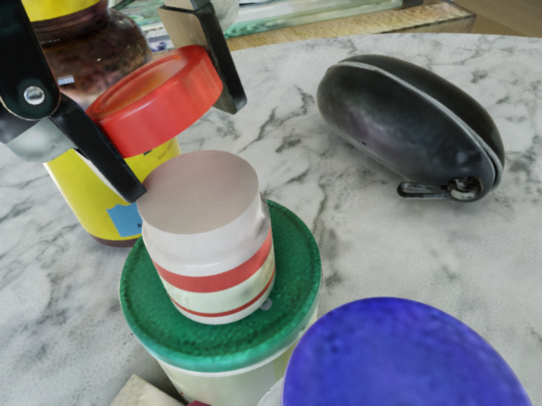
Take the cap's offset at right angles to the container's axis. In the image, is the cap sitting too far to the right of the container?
No
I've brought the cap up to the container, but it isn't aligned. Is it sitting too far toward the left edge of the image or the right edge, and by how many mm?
The left edge, 3.7 mm
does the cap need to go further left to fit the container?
no
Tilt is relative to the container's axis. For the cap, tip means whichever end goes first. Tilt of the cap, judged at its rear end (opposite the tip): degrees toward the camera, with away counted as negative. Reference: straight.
-13.2°
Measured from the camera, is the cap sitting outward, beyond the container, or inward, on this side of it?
Outward
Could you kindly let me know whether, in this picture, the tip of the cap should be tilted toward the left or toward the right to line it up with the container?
The tip should be tilted toward the left.
